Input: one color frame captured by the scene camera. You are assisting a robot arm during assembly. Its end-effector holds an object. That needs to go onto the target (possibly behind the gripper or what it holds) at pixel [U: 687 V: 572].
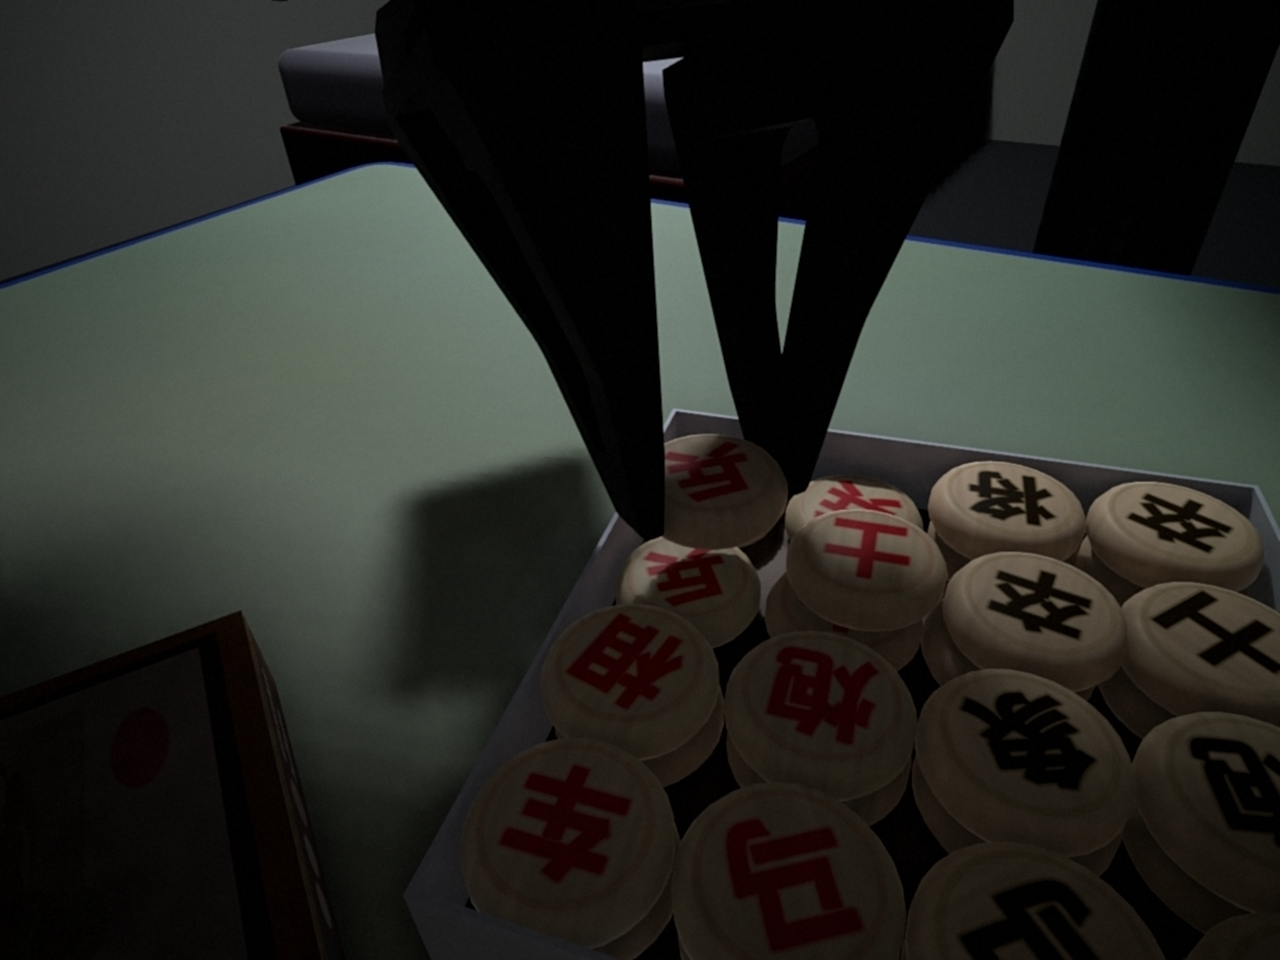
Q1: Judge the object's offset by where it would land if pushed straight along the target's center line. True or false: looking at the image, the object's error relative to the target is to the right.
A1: True
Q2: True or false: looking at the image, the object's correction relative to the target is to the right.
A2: False
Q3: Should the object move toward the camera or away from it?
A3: toward
